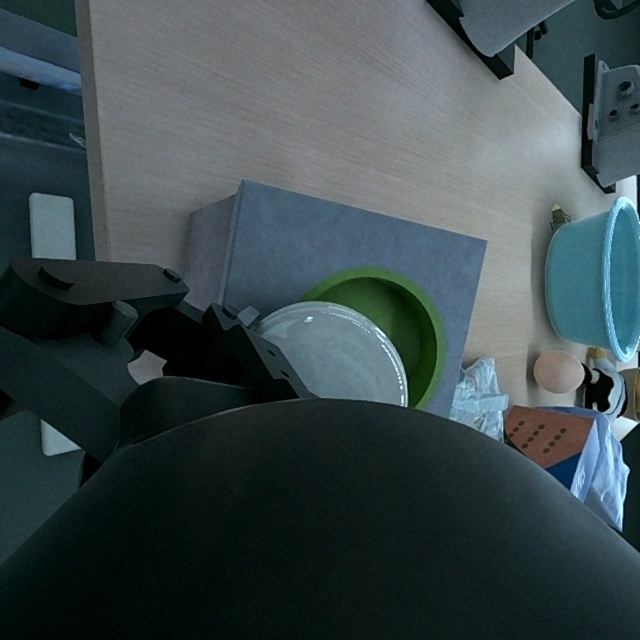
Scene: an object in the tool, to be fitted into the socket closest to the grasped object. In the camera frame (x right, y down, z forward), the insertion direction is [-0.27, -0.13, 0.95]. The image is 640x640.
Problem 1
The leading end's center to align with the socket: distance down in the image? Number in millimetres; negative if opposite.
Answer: -7.1

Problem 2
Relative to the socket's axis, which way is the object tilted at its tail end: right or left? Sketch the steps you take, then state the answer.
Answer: Leading end at [315, 384]
10 mm back along its center line: [316, 391]
If it were straight, that would be at [322, 391]
The difference has a component of 6.2 px left
At about 2.44 px/mm, that's 6.2 / 2.44 = 2.5 mm
Its tail end leans asin(2.5 / 10) = 14° that way, so its leading end points right
So: left

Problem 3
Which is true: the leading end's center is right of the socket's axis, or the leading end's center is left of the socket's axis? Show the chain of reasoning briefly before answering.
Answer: Leading end at [315, 384], socket at [365, 357]
Gap along the axis ≈ 11.2 mm
Pushed straight in, it lands at [309, 377]
Its miss has a component of 56.6 px left
Scale that way ≈ 2.1 px/mm
Offset = 56.6 / 2.1 = 27.0 mm
So: left
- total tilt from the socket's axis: 15 degrees
